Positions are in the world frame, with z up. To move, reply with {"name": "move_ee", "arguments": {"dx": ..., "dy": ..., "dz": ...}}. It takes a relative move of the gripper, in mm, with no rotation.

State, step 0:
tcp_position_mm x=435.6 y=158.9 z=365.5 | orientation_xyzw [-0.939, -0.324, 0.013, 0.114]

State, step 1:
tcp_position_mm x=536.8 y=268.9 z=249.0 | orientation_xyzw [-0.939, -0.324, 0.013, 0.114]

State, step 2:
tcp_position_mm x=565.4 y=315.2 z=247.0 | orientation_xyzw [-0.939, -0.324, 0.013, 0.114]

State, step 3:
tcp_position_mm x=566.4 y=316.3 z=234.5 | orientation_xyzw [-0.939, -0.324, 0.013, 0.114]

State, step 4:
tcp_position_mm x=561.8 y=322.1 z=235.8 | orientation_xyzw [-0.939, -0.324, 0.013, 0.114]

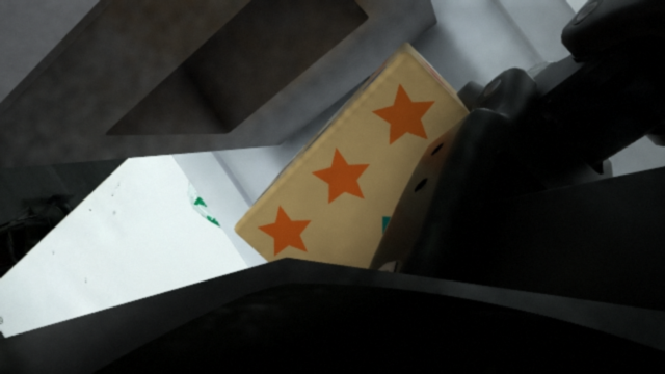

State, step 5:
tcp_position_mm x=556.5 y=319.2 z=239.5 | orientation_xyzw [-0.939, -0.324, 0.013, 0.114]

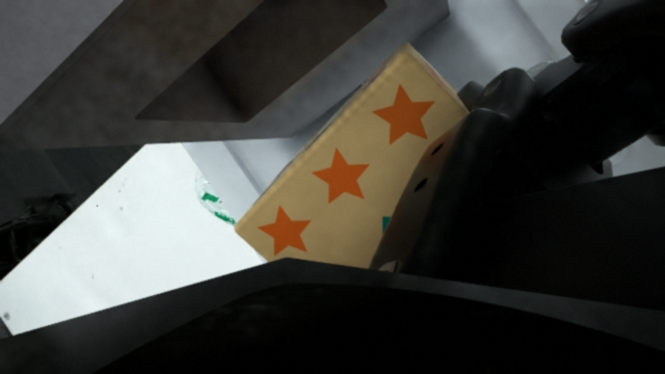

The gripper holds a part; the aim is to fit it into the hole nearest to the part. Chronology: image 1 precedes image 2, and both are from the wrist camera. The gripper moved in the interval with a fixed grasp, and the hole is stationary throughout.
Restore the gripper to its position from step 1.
{"name": "move_ee", "arguments": {"dx": -19.7, "dy": -50.3, "dz": 9.5}}
